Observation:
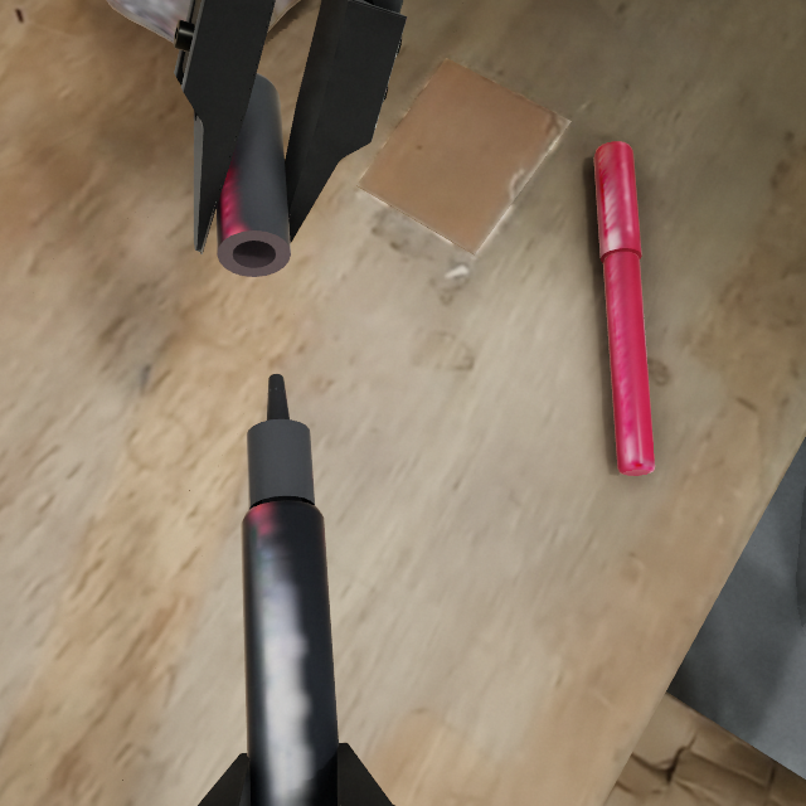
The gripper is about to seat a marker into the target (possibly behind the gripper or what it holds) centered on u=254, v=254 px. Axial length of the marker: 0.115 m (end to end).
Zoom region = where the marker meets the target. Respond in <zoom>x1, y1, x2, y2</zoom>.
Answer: <zoom>70, 180, 480, 590</zoom>
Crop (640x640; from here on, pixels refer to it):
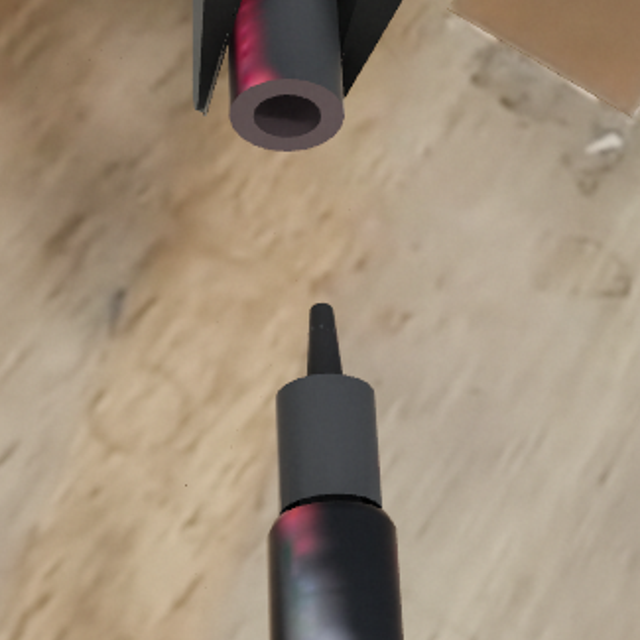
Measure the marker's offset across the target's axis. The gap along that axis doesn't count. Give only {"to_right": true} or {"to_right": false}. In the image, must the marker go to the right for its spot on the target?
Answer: {"to_right": false}
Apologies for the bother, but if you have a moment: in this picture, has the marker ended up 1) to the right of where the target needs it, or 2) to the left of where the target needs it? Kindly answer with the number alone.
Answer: 1
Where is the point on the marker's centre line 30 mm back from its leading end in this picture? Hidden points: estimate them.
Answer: (332, 536)
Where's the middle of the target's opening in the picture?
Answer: (287, 116)
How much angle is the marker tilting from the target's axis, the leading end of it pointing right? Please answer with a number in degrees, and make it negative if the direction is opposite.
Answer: 0
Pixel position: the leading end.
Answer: (321, 307)
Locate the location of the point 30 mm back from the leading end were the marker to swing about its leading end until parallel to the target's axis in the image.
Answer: (333, 535)
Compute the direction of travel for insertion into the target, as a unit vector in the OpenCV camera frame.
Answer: [-0.11, -0.86, 0.49]
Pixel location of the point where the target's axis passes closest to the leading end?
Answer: (296, 323)
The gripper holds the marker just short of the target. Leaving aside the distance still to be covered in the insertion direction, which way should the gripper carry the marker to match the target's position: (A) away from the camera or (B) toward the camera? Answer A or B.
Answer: A
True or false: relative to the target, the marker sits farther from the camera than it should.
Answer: False
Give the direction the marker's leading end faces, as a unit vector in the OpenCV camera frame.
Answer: [-0.11, -0.87, 0.48]
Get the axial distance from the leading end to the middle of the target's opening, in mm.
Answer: 32.6 mm
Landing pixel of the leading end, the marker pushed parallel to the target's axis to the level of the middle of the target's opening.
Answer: (309, 99)
